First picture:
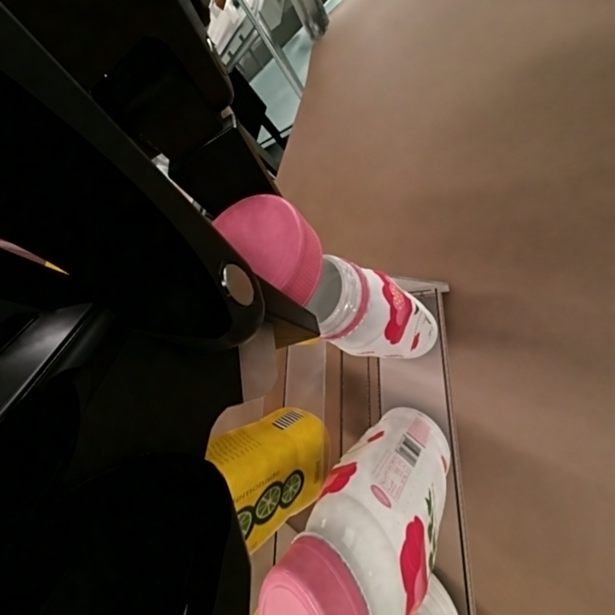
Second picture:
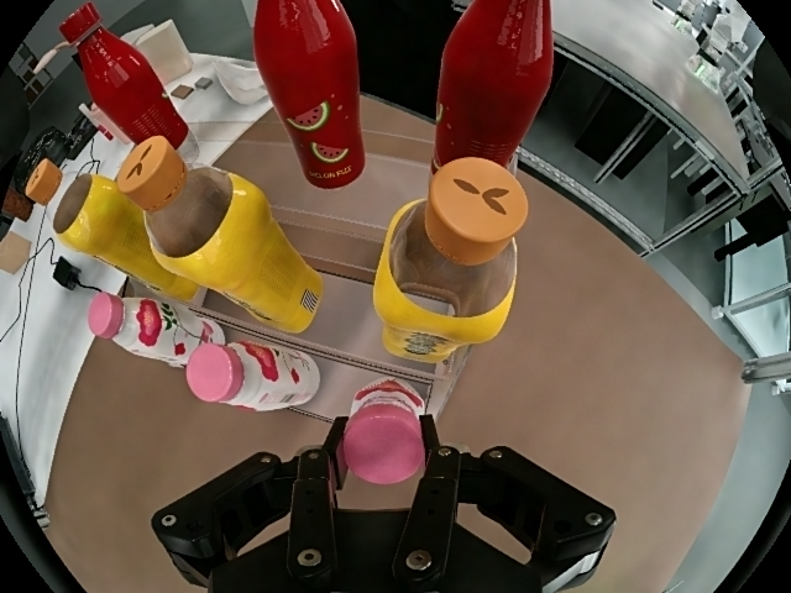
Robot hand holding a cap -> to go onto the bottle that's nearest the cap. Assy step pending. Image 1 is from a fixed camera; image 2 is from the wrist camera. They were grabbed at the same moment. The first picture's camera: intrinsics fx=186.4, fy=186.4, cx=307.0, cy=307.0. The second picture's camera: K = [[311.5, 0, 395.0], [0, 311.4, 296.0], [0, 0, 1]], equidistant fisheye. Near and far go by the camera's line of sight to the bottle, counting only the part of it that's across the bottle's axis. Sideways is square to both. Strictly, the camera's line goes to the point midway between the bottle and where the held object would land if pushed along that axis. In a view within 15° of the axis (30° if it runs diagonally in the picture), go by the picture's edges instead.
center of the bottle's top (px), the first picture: [310, 291]
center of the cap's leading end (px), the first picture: [264, 270]
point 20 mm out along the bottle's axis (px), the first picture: [277, 277]
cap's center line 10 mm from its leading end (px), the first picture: [243, 255]
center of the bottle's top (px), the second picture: [384, 431]
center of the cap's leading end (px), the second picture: [384, 440]
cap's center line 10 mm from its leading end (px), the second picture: [383, 450]
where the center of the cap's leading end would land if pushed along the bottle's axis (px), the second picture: [385, 432]
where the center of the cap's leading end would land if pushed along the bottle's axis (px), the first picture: [311, 290]

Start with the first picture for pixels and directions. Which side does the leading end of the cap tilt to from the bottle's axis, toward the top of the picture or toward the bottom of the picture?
down

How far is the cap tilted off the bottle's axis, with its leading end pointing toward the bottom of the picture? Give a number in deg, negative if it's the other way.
9

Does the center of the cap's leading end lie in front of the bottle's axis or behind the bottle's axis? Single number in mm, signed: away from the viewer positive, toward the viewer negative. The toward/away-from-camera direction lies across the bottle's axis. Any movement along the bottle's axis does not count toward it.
-0.1

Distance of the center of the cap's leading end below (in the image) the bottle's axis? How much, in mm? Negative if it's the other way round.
-0.6

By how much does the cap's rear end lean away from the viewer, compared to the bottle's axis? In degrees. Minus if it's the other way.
-13

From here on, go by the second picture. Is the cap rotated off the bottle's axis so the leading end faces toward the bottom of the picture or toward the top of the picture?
up

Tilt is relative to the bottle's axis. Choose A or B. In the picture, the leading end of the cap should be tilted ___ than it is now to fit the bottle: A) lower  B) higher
A
